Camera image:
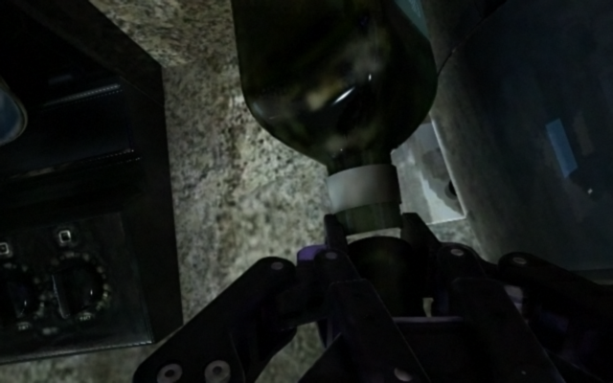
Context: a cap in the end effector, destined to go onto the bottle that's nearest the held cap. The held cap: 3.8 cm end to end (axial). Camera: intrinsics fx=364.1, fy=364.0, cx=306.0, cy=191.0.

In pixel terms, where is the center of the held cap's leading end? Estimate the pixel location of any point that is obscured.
(375, 254)

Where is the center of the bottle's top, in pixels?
(371, 233)

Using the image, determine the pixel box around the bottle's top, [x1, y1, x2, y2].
[340, 227, 404, 238]

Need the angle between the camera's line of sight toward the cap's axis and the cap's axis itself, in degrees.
63

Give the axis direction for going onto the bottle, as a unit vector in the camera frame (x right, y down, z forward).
[-0.16, -0.97, 0.20]

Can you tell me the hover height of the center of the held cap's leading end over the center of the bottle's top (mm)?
9.1

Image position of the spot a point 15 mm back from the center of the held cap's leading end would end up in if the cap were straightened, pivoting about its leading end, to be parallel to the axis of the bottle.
(382, 290)

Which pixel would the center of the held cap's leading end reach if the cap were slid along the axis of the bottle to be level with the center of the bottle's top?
(371, 233)

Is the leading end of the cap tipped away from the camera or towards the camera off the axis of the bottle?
Away

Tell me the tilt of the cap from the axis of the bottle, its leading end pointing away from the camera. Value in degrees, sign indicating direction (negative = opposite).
+27

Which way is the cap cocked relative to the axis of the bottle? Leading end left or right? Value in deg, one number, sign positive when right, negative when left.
+2

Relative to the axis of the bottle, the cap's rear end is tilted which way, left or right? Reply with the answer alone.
Left

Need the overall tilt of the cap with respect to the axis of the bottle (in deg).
27
